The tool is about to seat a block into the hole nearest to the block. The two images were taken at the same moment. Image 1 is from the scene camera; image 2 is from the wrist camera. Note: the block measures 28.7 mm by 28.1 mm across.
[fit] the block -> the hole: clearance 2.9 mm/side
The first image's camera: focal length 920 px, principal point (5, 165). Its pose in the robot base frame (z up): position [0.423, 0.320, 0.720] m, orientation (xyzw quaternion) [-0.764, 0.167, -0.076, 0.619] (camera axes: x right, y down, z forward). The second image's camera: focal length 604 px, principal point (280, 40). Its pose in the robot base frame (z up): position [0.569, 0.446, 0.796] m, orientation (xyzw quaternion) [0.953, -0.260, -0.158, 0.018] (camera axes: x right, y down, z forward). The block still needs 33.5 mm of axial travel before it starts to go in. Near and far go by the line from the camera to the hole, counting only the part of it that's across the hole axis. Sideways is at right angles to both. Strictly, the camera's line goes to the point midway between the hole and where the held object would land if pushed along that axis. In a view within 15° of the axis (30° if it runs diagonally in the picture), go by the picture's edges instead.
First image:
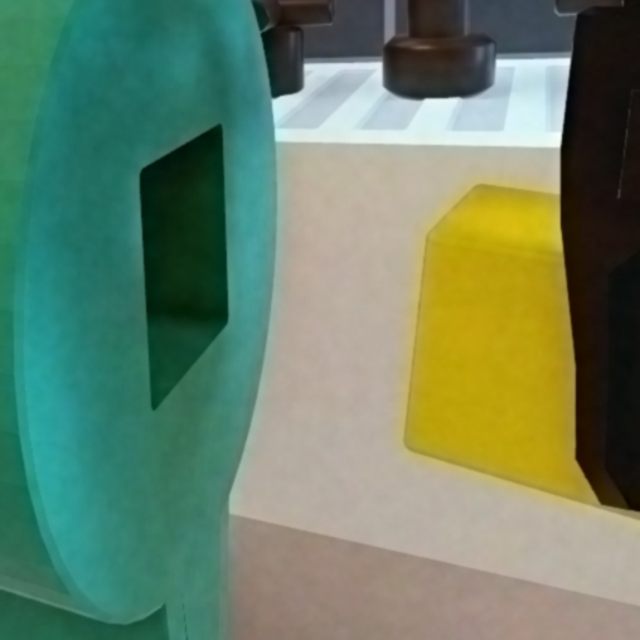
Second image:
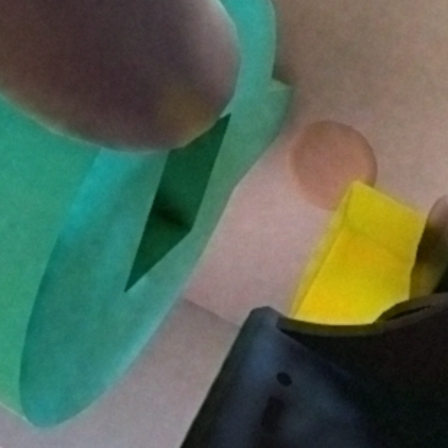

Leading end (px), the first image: (439, 307)
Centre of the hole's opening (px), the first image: (189, 256)
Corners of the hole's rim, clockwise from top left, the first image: (138, 170), (222, 122), (228, 322), (151, 414)
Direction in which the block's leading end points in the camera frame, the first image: [-0.80, -0.14, 0.58]
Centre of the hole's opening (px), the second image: (182, 194)
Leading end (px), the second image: (320, 251)
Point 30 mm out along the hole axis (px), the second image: (301, 252)
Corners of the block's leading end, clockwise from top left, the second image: (354, 177), (342, 223), (280, 339), (302, 273)
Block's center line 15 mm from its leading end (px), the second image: (380, 285)
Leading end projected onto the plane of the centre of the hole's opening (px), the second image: (190, 188)
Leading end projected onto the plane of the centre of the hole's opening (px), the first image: (191, 281)
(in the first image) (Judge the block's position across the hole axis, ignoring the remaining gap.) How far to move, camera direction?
1.4 mm toward the camera.
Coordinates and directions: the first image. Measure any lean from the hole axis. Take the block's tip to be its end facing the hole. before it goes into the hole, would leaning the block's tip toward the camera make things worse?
no
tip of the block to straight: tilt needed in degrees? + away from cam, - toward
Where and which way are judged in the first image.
-4°
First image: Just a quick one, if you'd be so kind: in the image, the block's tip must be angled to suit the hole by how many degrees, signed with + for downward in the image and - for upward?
+6°
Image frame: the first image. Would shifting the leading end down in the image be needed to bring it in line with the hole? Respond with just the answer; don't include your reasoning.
No
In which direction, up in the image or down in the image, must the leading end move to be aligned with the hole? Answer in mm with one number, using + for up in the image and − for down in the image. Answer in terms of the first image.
3.6
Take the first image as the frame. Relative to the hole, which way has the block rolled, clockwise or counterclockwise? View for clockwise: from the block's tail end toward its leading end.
Clockwise
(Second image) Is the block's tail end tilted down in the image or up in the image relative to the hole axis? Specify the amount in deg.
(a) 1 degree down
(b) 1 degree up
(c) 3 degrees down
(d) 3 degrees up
c
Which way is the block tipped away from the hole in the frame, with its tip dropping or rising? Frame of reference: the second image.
rising
